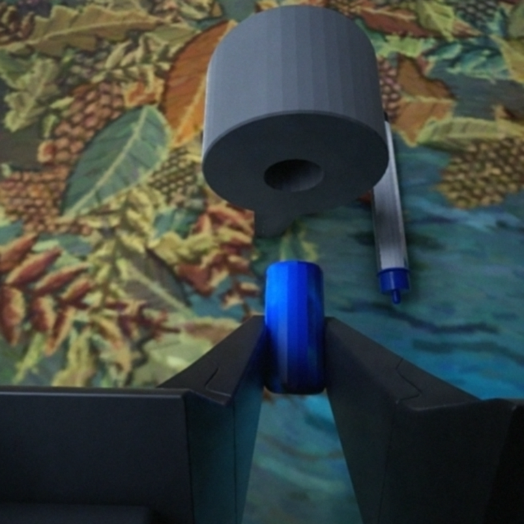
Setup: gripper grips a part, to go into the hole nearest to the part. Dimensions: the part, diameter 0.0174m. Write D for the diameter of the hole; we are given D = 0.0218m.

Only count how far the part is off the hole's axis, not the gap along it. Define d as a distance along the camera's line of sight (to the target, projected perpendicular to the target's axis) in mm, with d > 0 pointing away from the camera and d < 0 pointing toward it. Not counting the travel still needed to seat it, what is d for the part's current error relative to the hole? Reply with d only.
-7.6
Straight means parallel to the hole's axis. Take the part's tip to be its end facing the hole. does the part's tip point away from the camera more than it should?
yes
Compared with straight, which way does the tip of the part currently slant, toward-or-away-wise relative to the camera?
Away from the camera
